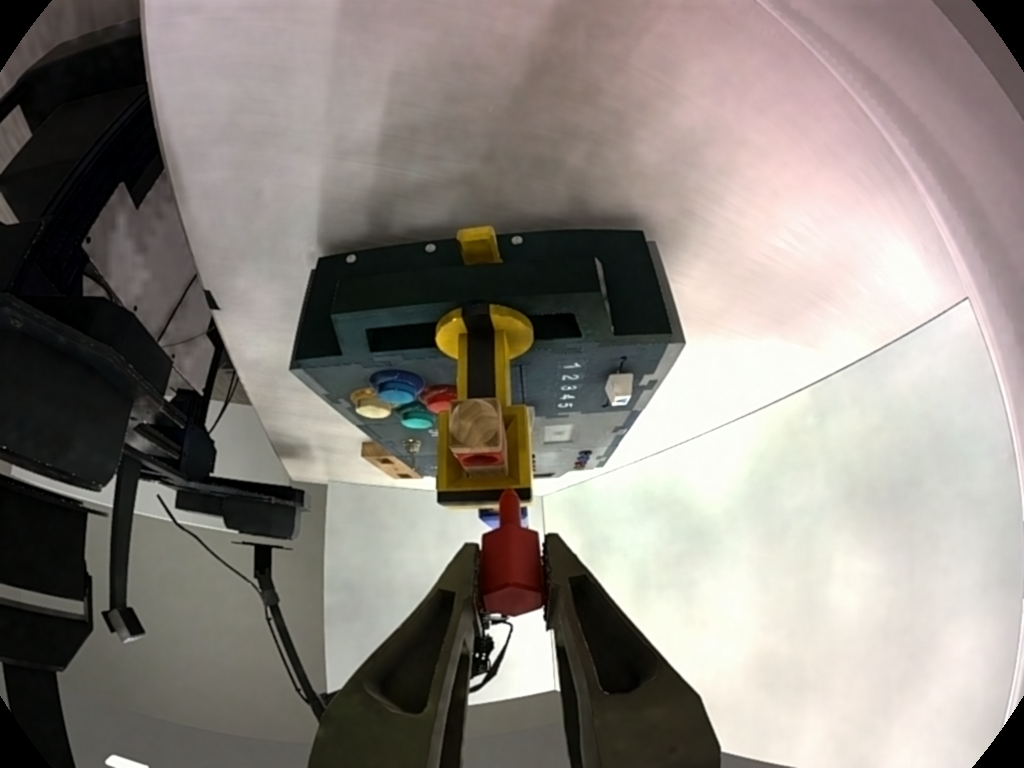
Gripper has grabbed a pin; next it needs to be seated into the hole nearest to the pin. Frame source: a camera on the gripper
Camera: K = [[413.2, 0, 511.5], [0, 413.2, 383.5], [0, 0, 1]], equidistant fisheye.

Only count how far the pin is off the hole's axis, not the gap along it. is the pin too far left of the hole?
no

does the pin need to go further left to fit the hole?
yes

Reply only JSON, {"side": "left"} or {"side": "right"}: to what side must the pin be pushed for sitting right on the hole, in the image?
{"side": "left"}

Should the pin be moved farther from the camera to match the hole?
No

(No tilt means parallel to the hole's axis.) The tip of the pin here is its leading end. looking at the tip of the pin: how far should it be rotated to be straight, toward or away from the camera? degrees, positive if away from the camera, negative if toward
-36°

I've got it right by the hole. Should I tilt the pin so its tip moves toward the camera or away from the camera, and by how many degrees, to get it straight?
Tip toward the camera, 36°

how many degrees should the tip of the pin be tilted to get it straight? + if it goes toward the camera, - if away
+36°
